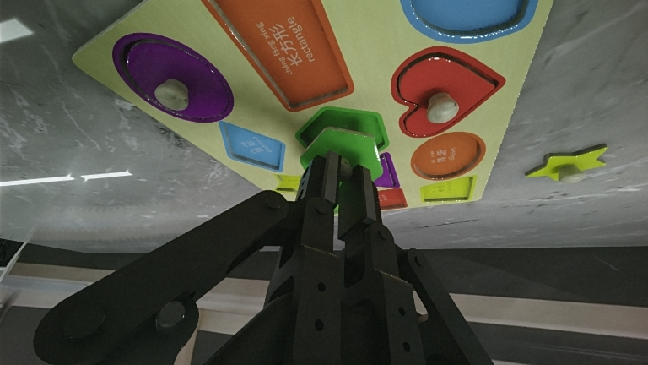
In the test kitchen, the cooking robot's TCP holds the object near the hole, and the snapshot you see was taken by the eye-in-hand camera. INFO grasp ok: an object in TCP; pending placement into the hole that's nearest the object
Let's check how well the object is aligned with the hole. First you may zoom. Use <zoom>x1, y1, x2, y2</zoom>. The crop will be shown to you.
<zoom>260, 60, 430, 230</zoom>
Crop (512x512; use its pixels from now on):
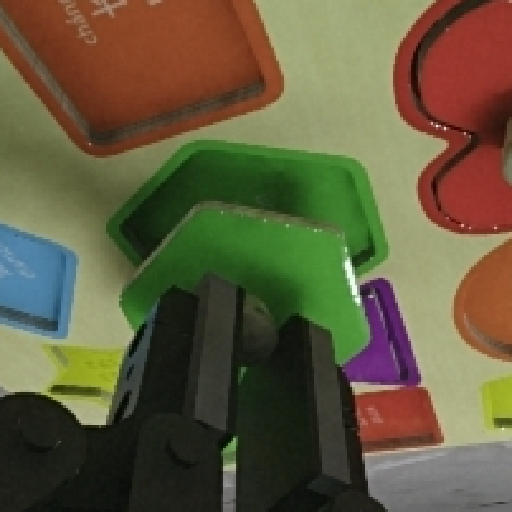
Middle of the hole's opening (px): (249, 242)
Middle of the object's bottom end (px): (246, 309)
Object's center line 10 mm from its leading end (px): (246, 341)
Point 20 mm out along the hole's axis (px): (248, 327)
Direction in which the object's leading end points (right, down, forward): [0.06, -0.66, 0.75]
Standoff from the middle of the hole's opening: 13.8 mm
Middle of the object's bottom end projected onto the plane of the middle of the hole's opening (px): (246, 253)
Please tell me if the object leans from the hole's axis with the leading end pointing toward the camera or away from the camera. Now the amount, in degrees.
21 degrees away
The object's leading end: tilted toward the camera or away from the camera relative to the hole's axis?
Away
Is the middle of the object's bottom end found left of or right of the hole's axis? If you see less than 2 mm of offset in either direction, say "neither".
neither
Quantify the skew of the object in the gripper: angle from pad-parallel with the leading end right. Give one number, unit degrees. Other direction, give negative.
0
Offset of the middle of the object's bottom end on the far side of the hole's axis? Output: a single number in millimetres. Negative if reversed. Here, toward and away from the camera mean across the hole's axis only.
3.6
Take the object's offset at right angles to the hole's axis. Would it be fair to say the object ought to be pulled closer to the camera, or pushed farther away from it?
pulled
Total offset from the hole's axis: 3.7 mm
